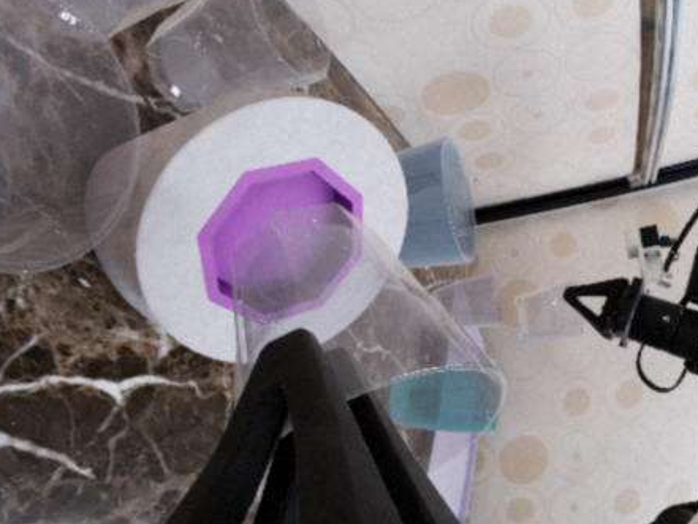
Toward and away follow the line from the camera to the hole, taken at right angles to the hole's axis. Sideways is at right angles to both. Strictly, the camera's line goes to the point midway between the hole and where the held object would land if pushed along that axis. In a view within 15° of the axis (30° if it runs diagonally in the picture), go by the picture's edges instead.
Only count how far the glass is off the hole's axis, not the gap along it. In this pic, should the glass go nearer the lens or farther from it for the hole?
Nearer
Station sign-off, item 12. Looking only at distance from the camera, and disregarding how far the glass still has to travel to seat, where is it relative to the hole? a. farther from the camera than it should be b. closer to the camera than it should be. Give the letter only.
a
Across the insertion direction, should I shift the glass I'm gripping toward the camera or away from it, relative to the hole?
I should shift it toward the camera.
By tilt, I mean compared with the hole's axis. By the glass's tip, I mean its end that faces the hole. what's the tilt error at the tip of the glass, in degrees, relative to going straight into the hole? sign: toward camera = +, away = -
+1.5°
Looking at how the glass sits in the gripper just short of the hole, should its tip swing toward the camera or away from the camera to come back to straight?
Its tip should swing 1.5° away from the camera.
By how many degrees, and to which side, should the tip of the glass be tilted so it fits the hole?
13.4° to the left
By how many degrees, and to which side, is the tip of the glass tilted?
13.4° to the right
